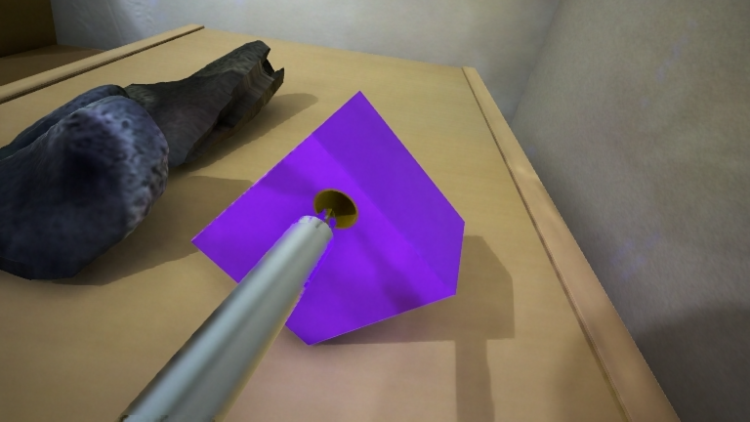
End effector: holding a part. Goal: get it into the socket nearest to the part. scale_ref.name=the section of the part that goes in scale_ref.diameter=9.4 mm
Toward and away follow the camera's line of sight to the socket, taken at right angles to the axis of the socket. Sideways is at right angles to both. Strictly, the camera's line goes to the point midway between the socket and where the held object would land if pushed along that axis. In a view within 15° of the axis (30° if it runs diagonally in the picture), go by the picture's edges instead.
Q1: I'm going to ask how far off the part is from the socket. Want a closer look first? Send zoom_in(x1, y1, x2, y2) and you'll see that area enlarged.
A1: zoom_in(190, 150, 390, 350)
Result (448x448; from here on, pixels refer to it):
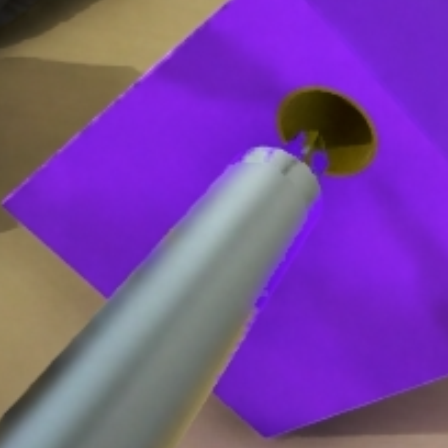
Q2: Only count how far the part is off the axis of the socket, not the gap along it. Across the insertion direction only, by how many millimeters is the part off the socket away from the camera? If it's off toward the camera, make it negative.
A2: -3.1 mm
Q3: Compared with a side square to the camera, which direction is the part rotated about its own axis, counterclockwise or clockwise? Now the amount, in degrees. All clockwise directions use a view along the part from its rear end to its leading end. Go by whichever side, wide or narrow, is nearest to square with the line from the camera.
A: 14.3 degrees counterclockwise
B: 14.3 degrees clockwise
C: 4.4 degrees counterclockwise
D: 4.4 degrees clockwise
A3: B
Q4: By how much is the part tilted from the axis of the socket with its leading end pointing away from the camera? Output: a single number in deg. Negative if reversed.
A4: 7.7
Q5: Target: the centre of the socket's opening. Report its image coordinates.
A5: (326,132)
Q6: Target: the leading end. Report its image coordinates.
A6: (316,135)
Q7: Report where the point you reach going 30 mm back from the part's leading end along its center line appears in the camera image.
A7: (171,323)
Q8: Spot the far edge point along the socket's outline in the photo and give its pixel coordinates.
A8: (306,162)
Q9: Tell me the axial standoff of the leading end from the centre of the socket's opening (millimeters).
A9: 4.6 mm
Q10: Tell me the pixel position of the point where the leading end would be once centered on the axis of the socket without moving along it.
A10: (310,156)
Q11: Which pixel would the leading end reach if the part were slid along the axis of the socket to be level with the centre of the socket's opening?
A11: (332,111)
